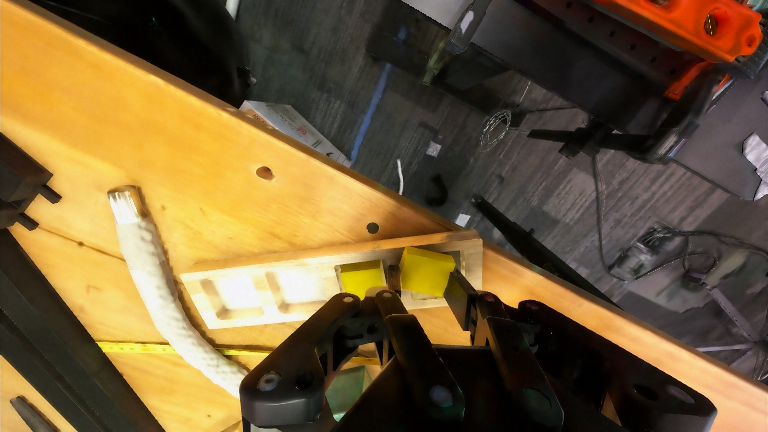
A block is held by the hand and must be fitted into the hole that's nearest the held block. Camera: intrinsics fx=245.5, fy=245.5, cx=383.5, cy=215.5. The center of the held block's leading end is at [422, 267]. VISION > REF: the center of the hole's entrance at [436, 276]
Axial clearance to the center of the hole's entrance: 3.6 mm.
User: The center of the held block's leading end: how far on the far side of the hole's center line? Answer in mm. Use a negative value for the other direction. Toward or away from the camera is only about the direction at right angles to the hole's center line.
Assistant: -12.4
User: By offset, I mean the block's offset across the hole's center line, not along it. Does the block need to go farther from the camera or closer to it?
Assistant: Farther from the camera, by 12.4 mm.
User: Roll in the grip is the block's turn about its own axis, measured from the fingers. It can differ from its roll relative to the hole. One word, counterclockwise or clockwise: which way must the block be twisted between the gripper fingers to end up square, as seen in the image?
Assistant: counterclockwise
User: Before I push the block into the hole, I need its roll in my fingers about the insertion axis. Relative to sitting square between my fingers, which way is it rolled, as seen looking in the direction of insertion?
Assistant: Clockwise
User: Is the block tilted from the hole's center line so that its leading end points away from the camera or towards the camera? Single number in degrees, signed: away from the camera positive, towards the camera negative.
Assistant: +1
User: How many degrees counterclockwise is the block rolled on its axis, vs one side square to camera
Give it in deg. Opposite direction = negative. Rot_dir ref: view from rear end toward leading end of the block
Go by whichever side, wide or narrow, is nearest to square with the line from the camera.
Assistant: -30
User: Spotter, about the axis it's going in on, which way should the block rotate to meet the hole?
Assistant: Counterclockwise
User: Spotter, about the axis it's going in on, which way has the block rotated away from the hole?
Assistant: Clockwise
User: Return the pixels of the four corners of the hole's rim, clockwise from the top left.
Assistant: [405, 255], [464, 249], [465, 295], [411, 301]
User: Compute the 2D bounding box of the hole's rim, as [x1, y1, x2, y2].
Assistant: [405, 249, 465, 301]
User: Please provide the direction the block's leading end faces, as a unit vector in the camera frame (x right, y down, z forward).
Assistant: [0.00, -0.34, 0.94]
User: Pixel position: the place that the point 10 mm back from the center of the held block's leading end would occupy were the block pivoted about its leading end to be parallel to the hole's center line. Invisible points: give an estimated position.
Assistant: [424, 276]
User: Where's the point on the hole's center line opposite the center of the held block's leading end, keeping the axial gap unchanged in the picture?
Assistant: [437, 279]
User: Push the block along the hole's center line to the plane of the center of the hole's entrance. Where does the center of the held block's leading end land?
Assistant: [422, 264]
